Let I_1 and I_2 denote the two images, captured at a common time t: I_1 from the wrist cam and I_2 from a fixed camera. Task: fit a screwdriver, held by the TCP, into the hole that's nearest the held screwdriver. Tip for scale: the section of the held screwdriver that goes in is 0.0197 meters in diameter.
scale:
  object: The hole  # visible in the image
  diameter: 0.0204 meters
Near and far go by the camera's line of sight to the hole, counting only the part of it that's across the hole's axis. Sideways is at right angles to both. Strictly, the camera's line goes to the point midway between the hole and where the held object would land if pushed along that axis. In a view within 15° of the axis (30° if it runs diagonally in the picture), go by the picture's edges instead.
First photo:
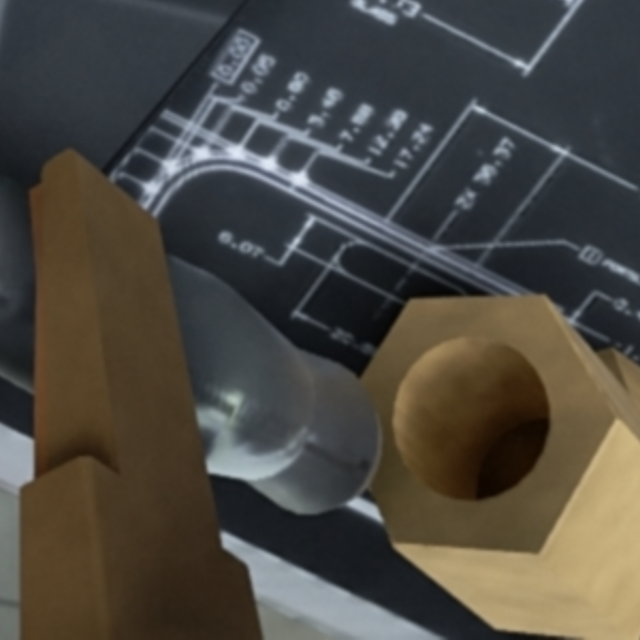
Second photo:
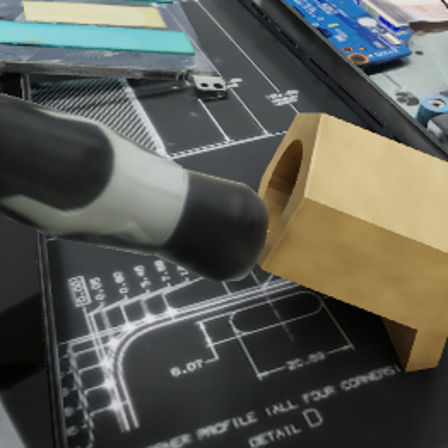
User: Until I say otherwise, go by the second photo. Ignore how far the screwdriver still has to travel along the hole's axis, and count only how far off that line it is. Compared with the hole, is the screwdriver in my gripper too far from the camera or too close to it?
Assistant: It's too close to the camera.
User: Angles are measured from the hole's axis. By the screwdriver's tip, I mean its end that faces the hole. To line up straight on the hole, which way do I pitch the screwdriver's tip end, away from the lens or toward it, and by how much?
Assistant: Toward the lens, 7.6°
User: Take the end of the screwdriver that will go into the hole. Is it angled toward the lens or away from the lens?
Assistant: Away from the lens
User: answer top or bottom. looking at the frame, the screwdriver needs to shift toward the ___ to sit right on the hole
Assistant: top
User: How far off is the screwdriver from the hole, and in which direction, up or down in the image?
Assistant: 11.9 mm down
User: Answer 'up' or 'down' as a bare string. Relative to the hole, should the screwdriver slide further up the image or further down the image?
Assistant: up
